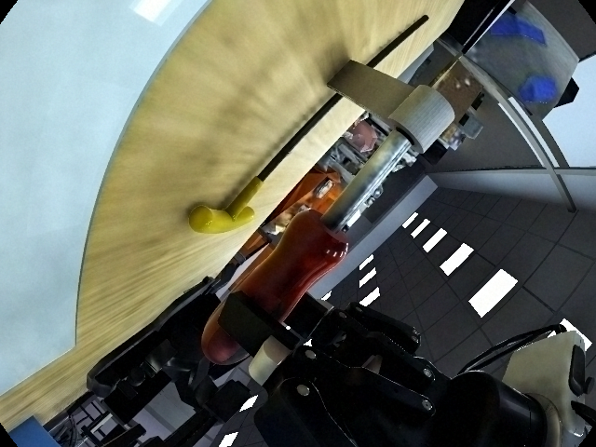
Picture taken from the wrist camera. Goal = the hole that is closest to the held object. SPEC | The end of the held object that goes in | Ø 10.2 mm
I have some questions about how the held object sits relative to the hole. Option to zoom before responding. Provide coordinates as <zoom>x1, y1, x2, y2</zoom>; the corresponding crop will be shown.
<zoom>330, 100, 440, 210</zoom>
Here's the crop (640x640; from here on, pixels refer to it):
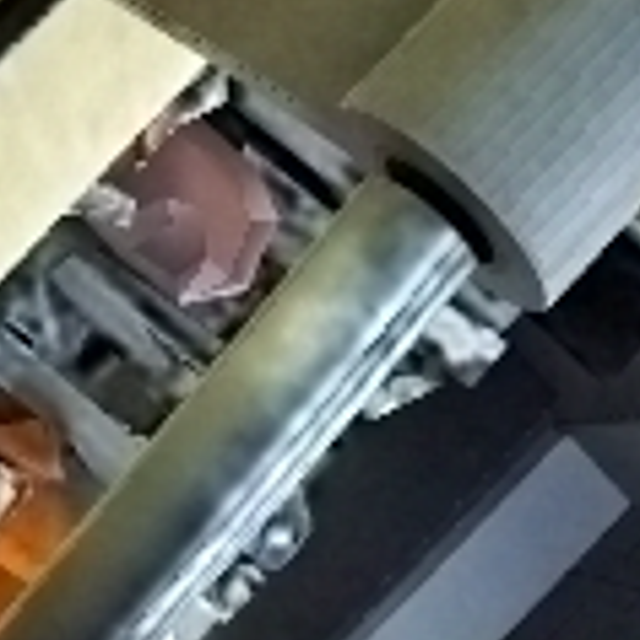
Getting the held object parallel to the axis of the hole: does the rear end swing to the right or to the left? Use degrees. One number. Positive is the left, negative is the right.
+4
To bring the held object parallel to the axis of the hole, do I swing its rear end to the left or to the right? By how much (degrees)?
4 deg left
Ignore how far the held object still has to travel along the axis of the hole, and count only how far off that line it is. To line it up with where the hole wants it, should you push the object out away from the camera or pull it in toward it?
Push out
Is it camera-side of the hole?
Yes.
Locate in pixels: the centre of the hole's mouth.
(439, 210)
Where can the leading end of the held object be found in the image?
(423, 219)
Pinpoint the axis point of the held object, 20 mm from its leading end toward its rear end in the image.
(253, 423)
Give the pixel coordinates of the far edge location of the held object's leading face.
(413, 229)
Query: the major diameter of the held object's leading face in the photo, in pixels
141
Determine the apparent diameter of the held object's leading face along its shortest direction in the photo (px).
31
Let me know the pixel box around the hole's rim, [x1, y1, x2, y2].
[384, 157, 495, 263]
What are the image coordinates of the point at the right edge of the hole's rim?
(493, 262)
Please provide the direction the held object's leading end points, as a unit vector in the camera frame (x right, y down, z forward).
[0.61, -0.74, -0.30]
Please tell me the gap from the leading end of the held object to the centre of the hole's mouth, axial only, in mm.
2
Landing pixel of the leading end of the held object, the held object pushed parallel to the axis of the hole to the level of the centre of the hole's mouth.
(441, 199)
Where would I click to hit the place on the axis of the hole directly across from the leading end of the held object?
(422, 229)
